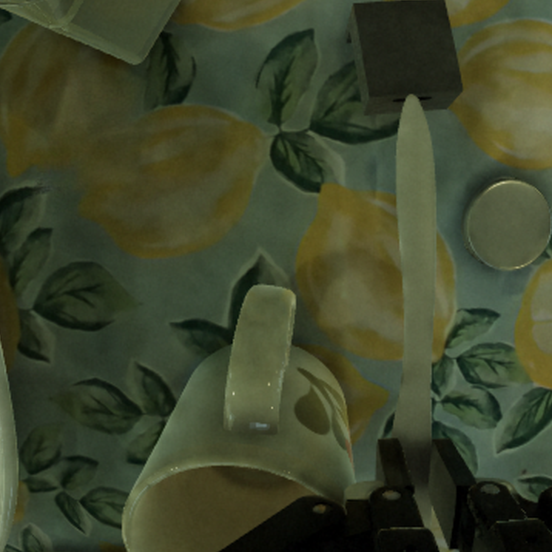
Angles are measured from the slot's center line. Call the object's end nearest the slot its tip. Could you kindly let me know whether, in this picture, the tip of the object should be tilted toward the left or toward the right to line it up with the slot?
The tip should be tilted toward the left.
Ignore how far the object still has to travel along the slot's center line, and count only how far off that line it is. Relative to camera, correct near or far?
Far
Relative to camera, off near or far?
Near
